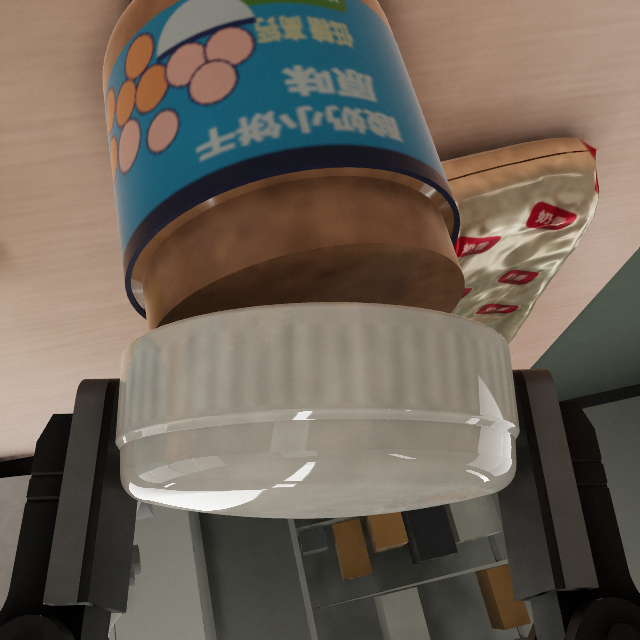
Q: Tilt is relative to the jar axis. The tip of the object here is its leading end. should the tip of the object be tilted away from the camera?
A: yes
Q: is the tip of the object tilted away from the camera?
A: no
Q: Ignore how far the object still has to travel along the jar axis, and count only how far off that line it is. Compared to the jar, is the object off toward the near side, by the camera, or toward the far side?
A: Toward the near side, 3 mm.
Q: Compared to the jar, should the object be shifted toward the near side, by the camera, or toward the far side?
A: Toward the far side, 3 mm.
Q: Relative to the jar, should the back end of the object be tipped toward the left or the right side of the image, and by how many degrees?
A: Toward the right side, 12 degrees
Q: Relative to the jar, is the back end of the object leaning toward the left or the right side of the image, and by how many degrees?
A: Toward the left side, 12 degrees
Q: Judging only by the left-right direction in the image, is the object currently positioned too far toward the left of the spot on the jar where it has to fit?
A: Yes
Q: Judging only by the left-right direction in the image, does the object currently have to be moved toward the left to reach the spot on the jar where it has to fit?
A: No
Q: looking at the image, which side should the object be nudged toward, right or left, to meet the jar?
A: right
